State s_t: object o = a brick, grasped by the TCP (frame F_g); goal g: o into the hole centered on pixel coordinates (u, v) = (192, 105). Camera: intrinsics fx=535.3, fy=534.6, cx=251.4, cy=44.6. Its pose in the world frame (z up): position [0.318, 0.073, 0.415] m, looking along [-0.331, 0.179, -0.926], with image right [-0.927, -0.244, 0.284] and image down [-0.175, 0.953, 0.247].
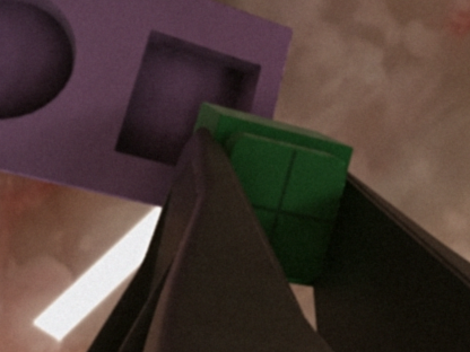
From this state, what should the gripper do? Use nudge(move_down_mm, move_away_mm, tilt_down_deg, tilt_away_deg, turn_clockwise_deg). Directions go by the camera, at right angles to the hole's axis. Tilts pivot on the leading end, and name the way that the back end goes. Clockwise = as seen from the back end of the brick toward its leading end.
nudge(-19.1, -9.9, -12, 4, 2)

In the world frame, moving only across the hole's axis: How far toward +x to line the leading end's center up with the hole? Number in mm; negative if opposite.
12.6

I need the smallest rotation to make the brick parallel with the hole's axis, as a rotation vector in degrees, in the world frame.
[12, -2, -1]

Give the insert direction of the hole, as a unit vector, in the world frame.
[0.00, 0.42, -0.91]
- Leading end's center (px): (245, 179)
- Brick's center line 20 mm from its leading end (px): (271, 205)
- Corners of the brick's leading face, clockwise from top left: (201, 101), (319, 131), (285, 253), (164, 231)
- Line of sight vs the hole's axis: 15°
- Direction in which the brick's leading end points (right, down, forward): [-0.29, -0.03, 0.96]
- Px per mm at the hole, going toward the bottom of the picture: 3.8
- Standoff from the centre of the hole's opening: 11.5 mm
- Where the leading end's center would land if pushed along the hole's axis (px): (229, 177)
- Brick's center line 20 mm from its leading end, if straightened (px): (277, 184)
